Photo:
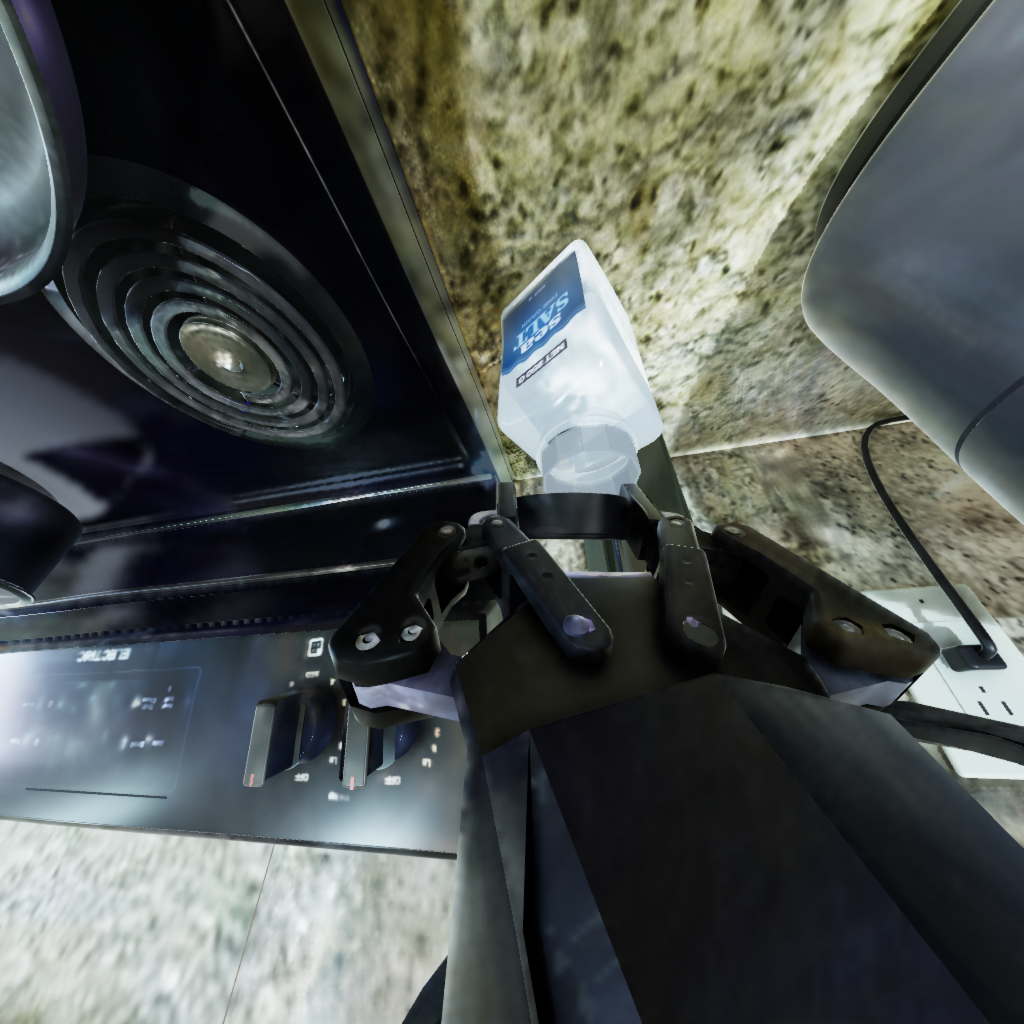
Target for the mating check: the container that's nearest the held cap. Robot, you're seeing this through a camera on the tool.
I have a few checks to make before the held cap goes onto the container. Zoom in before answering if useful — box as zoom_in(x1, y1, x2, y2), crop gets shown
zoom_in(400, 350, 690, 640)
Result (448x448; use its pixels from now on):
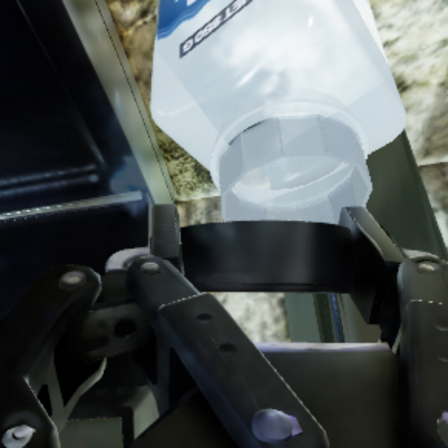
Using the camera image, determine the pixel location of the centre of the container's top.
[294, 203]
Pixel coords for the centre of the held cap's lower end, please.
[260, 231]
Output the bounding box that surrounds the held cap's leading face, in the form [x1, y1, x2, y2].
[174, 219, 351, 240]
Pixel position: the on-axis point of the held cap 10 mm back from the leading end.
[260, 263]
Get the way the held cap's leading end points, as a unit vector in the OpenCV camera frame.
[0.01, -1.00, 0.08]
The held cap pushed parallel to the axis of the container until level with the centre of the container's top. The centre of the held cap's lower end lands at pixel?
[256, 199]
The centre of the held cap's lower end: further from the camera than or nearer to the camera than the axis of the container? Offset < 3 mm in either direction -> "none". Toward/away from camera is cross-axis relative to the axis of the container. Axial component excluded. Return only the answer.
nearer
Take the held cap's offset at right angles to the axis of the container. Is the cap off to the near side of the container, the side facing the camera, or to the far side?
near
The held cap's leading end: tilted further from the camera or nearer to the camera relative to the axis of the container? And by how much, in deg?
27° nearer
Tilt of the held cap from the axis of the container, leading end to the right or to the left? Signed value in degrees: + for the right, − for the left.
7
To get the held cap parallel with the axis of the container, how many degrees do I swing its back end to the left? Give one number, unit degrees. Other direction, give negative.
-7
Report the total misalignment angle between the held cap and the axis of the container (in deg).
28
